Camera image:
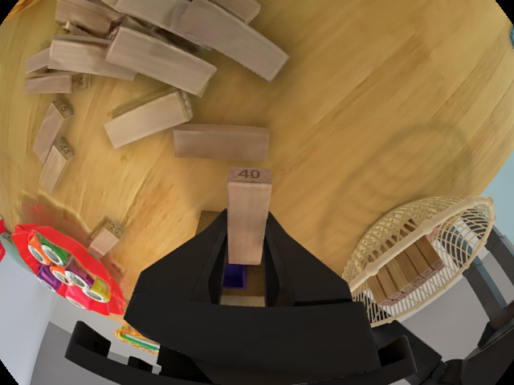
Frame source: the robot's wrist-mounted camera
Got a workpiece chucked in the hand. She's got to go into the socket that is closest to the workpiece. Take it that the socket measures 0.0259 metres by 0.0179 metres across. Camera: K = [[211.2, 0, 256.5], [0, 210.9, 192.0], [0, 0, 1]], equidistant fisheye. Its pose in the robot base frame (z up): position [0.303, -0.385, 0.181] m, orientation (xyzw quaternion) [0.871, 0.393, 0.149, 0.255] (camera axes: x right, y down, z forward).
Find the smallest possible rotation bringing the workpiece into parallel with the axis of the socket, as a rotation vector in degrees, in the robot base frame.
[-1, -1, -2]
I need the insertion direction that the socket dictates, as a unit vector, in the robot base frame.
[0.69, -0.73, 0.00]
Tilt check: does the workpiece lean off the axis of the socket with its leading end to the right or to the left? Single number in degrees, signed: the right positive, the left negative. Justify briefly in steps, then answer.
Leading end at (244, 256)
50 mm back along its center line: (248, 200)
If it were straight, that would be at (251, 198)
The difference has a component of 3.1 px to the left
At about 1.86 px/mm, that's 3.1 / 1.86 = 1.7 mm
Its back end leans asin(1.7 / 50) = 2° that way, so its leading end points to the right
Answer: 2
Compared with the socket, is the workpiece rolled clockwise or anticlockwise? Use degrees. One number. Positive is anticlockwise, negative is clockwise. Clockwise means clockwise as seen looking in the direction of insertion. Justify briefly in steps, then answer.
Across its leading end, its midline runs from (229, 256) to (260, 257)
Matched to the socket, that would run from (229, 256) to (260, 257)
So it's rolled about 0°
Answer: 0
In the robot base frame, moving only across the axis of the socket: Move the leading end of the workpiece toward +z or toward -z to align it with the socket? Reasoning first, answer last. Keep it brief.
Move to the right ≈ -12.9 mm, along [0.73, 0.69, 0.04]
Move further from the camera ≈ -12.4 mm, along [0.03, 0.02, -1.00]
z: -12.9 × 0.04 + -12.4 × -1.0 = 11.9 mm
Answer: +z
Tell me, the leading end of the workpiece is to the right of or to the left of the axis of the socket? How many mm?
12.9 mm right
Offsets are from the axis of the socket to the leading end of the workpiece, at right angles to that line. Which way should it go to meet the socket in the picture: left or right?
Left
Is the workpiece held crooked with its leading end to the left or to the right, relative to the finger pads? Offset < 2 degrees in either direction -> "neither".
neither
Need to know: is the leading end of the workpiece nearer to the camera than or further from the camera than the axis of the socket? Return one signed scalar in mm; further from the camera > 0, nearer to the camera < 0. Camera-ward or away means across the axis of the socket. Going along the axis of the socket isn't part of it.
12.4
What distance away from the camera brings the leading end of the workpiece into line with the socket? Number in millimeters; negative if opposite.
-12.4
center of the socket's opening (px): (224, 275)
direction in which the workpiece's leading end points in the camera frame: [-0.08, 0.81, 0.58]
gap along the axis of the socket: 6.6 mm
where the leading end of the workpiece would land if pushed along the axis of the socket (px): (244, 262)
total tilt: 2 degrees
